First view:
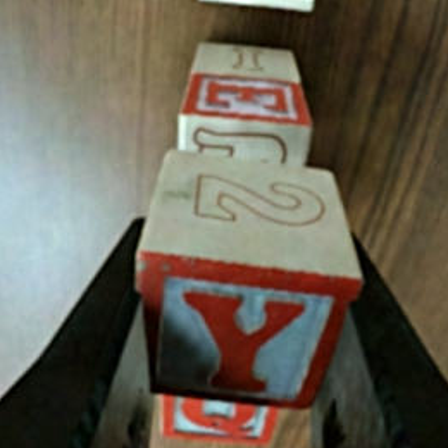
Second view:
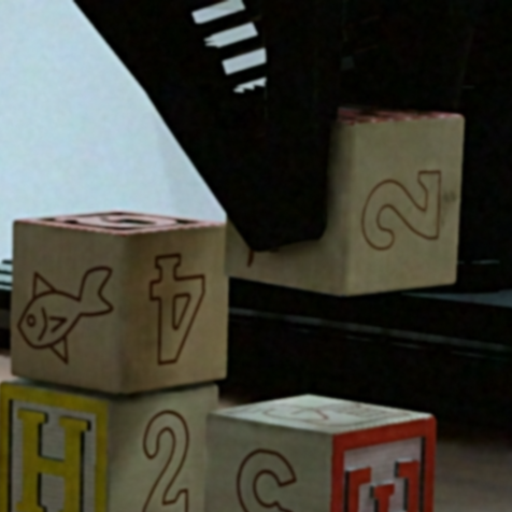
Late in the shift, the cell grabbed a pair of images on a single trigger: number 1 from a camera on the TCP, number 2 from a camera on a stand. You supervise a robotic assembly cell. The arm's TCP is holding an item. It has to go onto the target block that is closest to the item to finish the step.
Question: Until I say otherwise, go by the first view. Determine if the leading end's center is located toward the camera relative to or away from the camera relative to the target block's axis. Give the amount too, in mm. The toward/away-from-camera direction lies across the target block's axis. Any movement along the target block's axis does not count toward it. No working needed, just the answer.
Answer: Toward, 3.2 mm

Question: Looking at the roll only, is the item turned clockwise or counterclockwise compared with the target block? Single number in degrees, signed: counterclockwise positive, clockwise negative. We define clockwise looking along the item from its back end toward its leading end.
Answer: -3

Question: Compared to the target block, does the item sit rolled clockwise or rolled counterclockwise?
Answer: Clockwise

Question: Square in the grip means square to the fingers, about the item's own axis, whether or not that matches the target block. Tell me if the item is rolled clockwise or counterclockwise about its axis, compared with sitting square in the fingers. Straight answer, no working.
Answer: Clockwise

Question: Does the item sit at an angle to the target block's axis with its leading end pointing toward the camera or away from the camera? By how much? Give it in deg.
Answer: Away, 1°

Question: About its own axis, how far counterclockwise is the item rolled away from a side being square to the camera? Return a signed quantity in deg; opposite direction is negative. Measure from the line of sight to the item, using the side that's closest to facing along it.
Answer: -8

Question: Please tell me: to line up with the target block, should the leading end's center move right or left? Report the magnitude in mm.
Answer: 0.0 mm
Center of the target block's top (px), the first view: (240, 178)
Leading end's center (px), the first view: (239, 228)
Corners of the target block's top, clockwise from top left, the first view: (179, 113), (313, 125), (292, 236), (175, 226)
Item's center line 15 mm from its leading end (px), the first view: (237, 278)
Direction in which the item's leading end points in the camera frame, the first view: [0.04, -0.55, 0.84]
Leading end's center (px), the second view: (339, 280)
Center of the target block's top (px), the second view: (321, 412)
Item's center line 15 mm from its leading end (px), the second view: (343, 195)
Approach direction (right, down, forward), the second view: [-0.02, 0.99, 0.17]
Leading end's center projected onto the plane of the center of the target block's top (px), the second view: (335, 414)
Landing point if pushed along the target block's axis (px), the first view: (240, 166)

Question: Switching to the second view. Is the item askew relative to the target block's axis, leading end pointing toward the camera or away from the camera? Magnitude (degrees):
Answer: Away, 1°

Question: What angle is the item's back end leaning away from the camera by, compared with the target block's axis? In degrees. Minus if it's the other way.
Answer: -1
